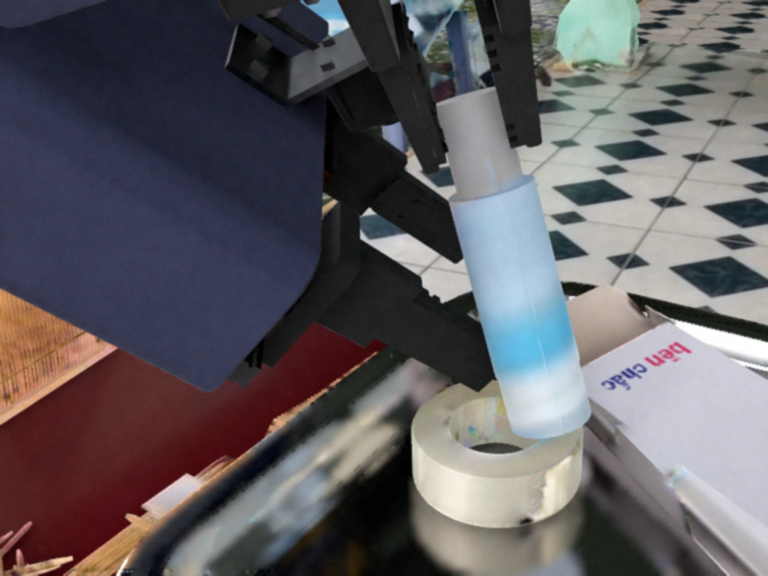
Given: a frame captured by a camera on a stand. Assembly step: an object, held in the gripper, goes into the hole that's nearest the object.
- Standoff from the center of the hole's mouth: 9.5 mm
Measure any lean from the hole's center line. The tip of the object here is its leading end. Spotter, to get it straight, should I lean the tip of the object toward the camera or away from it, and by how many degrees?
Away from the camera, 9°
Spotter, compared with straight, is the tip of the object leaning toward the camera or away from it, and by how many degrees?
Toward the camera, 9°
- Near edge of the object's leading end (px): (549, 437)
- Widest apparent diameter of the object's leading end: 81 px
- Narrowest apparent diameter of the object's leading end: 35 px
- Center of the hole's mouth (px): (496, 424)
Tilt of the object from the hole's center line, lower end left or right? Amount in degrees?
Right, 15 deg
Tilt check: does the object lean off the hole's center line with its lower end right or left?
Right
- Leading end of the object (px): (550, 419)
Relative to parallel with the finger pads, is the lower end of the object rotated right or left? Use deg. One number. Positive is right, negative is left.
0
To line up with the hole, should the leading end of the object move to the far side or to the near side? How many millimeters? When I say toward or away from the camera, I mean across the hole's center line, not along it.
Far side, 10.0 mm
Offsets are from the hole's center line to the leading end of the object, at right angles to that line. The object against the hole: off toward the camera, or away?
toward the camera
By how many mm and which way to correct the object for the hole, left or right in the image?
14.3 mm left
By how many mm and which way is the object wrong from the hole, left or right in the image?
14.3 mm right
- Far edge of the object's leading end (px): (551, 401)
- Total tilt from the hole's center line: 18 deg
